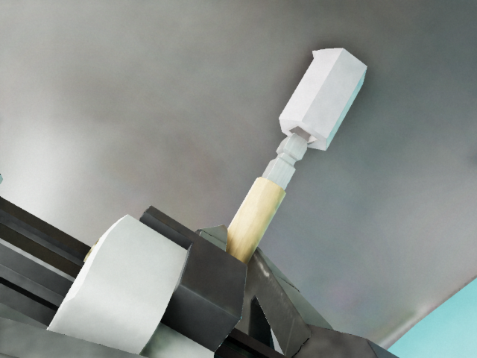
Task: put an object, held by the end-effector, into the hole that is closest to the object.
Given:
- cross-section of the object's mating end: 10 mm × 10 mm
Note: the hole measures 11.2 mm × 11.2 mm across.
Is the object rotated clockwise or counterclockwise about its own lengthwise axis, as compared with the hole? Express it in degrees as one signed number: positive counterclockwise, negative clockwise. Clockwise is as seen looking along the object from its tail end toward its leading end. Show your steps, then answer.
Across its leading end, its midline runs from (290, 133) to (304, 143)
Matched to the hole, that would run from (290, 133) to (304, 143)
So it's rolled about 0°
Final answer: 0
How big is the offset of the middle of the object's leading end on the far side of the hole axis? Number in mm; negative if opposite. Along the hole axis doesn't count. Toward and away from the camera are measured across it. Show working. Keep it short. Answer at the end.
Leading end at (297, 138), hole at (302, 134)
Gap along the axis ≈ 1.6 mm
Pushed straight in, it lands at (299, 135)
Its miss has a component of 2.4 px farther from the camera
Scale that way ≈ 0.79 px/mm
Offset = 2.4 / 0.79 = 3.0 mm
Final answer: 3.0
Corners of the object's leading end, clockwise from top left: (286, 135), (294, 131), (309, 141), (300, 145)
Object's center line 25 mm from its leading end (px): (272, 183)
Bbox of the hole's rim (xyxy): [288, 125, 317, 143]
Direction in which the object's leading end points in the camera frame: [0.50, -0.84, 0.20]
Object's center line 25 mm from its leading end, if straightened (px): (271, 183)
